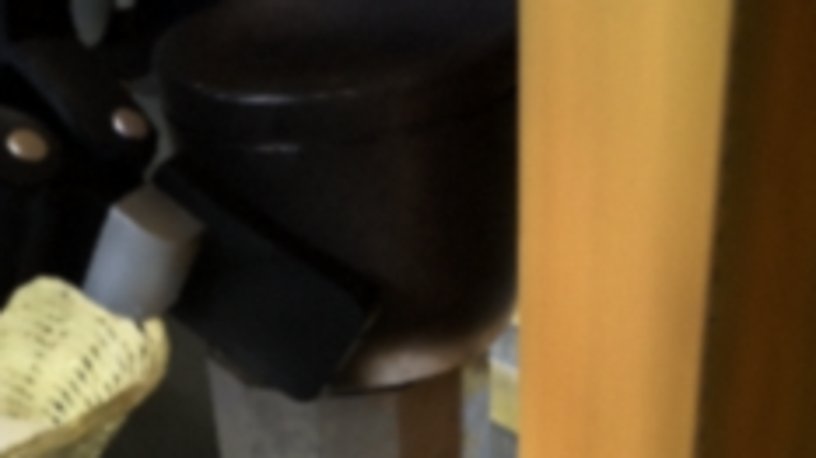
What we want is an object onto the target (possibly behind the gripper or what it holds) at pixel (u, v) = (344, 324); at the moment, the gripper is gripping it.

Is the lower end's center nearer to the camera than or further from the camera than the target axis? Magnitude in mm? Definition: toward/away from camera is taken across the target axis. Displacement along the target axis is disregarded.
1.0 mm nearer
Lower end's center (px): (368, 315)
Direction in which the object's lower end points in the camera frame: [0.10, 0.81, 0.58]
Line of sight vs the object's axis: 62 deg
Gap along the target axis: 1.9 mm
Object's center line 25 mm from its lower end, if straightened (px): (360, 177)
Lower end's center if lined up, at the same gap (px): (344, 314)
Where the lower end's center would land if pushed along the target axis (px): (369, 324)
